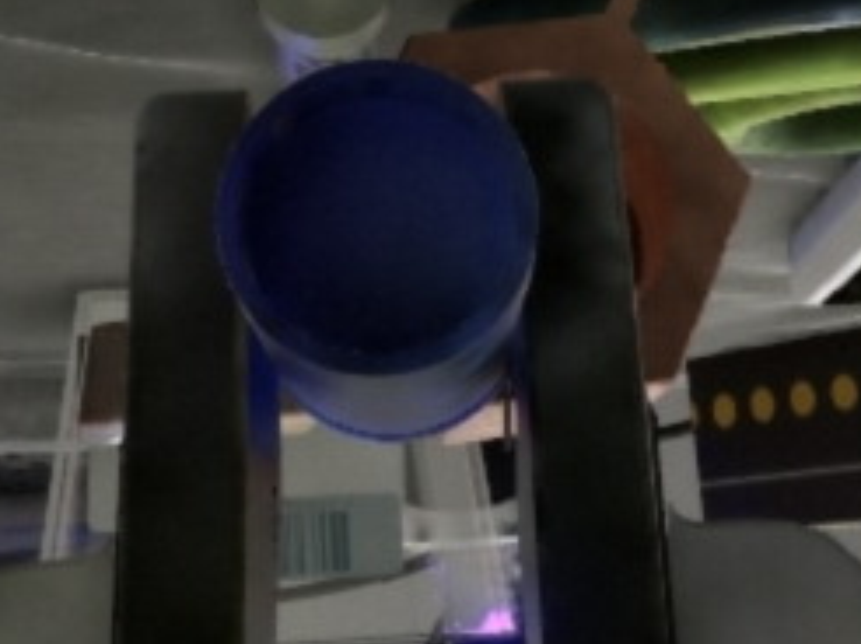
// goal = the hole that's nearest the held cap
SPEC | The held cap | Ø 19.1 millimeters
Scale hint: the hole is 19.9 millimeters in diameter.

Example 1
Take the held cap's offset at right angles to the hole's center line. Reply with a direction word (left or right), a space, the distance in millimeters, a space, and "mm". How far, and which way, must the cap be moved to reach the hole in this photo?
right 10.5 mm
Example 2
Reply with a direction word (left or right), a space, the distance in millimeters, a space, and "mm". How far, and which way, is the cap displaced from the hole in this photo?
left 10.5 mm
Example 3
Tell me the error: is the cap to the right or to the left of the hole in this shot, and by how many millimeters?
To the left, 10.5 millimeters
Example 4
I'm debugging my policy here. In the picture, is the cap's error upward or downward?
Downward
